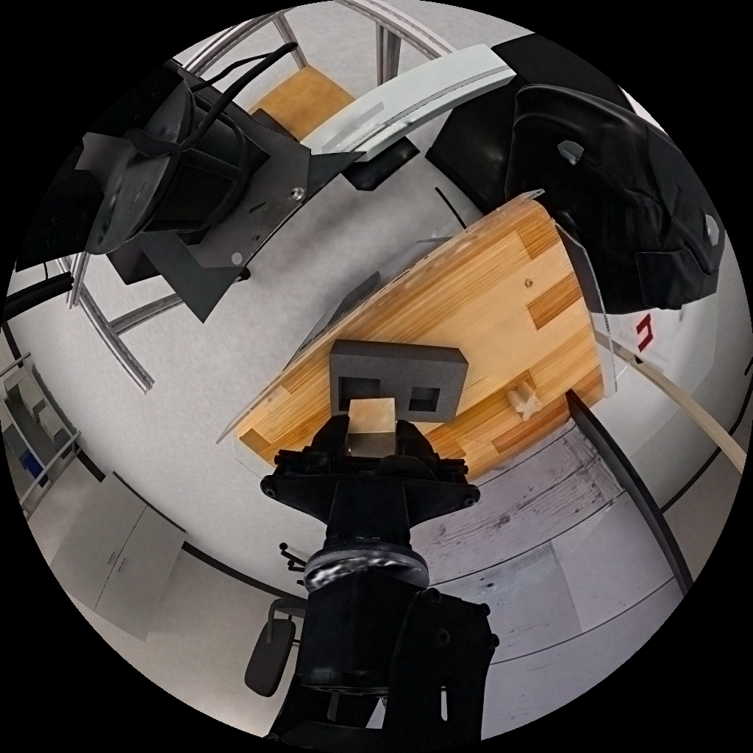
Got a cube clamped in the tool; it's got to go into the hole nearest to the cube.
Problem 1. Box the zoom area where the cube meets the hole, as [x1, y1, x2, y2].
[340, 350, 460, 470]
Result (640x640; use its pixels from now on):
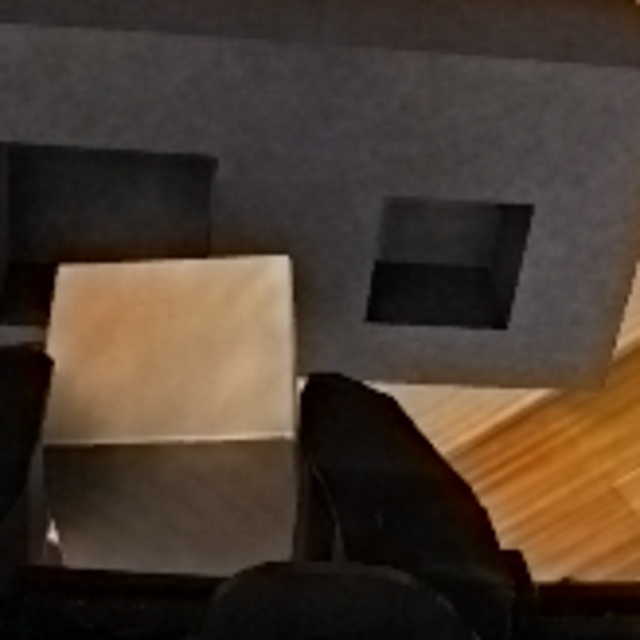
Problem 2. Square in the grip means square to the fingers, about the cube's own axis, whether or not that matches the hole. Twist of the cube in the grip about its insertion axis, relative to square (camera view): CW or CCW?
CCW
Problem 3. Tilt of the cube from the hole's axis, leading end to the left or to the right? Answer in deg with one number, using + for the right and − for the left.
0
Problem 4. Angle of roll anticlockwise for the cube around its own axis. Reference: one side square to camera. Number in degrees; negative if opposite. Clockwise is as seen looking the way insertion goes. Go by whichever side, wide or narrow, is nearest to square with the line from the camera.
8
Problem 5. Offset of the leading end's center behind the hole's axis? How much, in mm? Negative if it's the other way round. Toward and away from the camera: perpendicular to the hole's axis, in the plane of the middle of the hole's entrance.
-3.4
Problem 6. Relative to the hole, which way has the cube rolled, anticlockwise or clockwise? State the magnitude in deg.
anticlockwise, 9 deg
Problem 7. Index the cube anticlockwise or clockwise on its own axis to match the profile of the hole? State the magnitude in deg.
clockwise, 9 deg
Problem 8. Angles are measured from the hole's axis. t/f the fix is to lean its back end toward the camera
true
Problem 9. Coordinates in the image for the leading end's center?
(184, 339)
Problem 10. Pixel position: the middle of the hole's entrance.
(101, 244)
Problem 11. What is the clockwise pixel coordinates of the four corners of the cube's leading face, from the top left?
(57, 262), (290, 251), (299, 407), (90, 415)
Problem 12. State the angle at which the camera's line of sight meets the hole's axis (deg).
33 deg
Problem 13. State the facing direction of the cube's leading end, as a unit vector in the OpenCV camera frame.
[0.03, -0.62, 0.79]
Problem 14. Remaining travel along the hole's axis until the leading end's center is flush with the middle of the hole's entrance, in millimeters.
26.3 mm
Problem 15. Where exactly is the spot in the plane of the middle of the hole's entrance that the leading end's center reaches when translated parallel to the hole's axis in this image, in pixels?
(188, 232)
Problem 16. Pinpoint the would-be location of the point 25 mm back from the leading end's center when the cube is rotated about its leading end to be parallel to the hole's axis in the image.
(179, 465)
